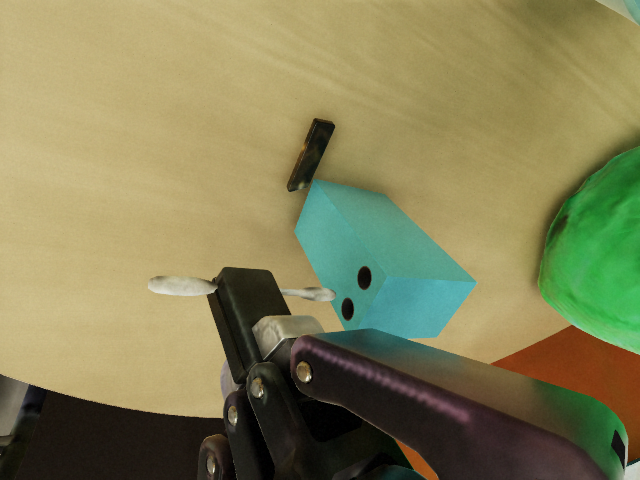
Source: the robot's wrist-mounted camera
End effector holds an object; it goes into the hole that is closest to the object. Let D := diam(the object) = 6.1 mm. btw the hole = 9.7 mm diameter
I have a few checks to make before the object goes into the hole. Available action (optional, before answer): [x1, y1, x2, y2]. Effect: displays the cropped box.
[270, 260, 380, 370]
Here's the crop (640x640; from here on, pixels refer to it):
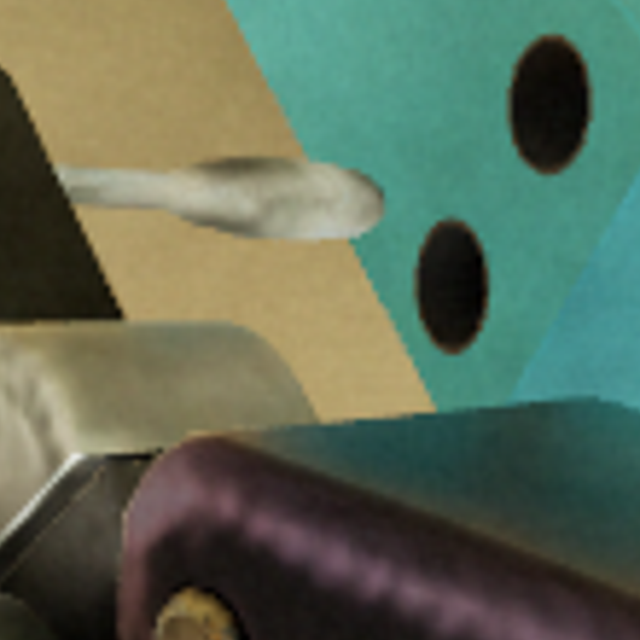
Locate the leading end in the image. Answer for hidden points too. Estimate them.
(375, 204)
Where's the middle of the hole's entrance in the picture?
(451, 285)
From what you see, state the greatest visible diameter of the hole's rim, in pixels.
124 px
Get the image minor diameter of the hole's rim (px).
68 px
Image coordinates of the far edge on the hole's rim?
(418, 284)
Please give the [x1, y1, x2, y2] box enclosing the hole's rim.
[418, 224, 485, 348]
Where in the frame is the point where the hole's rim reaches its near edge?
(486, 287)
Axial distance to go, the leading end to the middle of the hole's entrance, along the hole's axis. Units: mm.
6 mm
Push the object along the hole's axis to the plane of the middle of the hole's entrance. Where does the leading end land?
(440, 206)
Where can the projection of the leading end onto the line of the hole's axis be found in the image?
(386, 285)
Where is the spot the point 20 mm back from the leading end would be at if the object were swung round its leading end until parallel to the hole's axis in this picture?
(149, 197)
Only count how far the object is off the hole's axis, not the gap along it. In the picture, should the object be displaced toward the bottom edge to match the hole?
Yes
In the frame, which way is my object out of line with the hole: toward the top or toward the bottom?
top
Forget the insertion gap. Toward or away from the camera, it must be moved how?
Toward the camera
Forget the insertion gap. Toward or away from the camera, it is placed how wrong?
Too far away from the camera
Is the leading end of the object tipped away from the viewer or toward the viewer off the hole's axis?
away
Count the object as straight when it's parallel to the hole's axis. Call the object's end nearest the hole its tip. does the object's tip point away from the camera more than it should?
yes
